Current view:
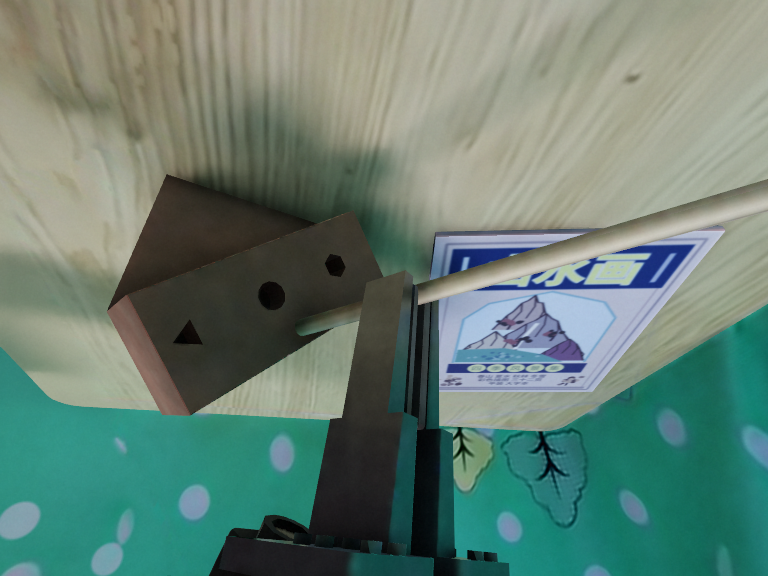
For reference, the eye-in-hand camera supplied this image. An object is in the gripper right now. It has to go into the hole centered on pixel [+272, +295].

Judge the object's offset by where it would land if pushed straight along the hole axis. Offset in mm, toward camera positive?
-4.7 mm
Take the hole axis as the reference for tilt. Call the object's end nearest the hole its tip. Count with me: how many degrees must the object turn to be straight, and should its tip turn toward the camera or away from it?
13 degrees, away from the camera.
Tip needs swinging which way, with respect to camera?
Away from the camera.
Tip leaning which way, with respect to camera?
Toward the camera.
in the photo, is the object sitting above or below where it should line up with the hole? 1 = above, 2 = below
2
